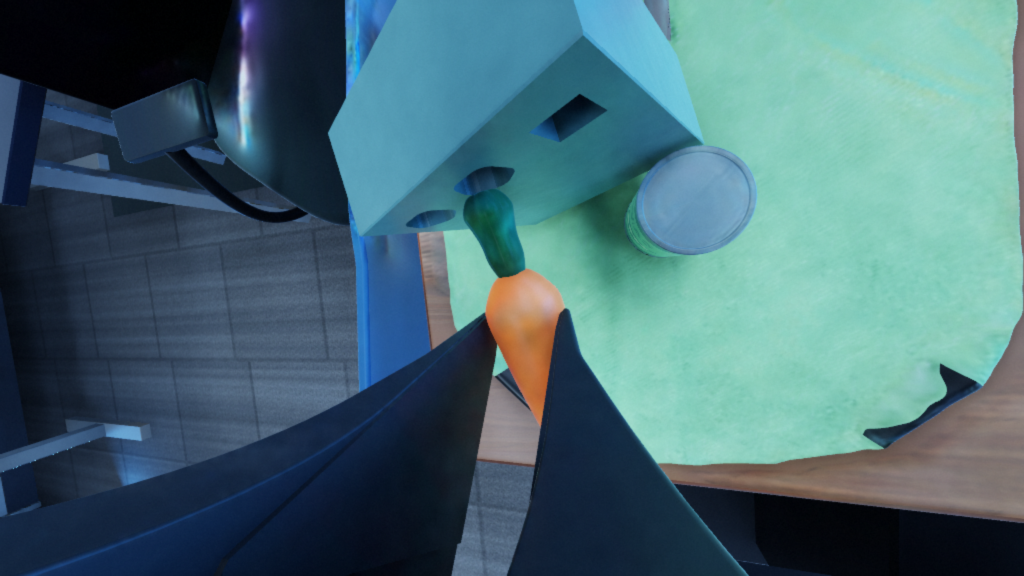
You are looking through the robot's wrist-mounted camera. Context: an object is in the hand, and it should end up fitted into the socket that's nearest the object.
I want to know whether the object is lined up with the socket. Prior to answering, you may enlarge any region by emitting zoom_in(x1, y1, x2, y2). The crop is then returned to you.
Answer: zoom_in(300, 130, 570, 400)
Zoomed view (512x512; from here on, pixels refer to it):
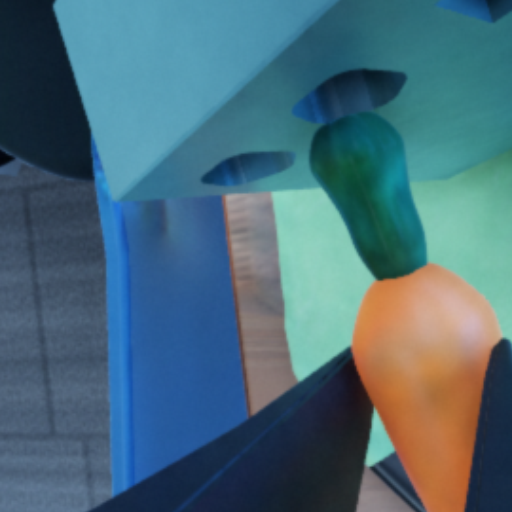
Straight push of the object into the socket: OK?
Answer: Not yet. Swing the object's tail end 3° left and 12° closer to the camera, pivoting on its leading end. Shift the object 2.5 mm right and 4.3 mm closer to the camera. Then push it straight in.
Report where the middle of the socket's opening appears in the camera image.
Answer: (350, 96)
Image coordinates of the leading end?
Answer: (342, 118)
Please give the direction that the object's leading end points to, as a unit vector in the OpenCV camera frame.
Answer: [-0.34, -0.92, -0.20]
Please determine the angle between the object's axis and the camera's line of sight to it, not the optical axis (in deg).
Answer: 83
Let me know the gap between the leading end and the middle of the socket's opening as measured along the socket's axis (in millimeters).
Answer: 1.7
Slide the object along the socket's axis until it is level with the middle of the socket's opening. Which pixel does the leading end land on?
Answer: (339, 109)
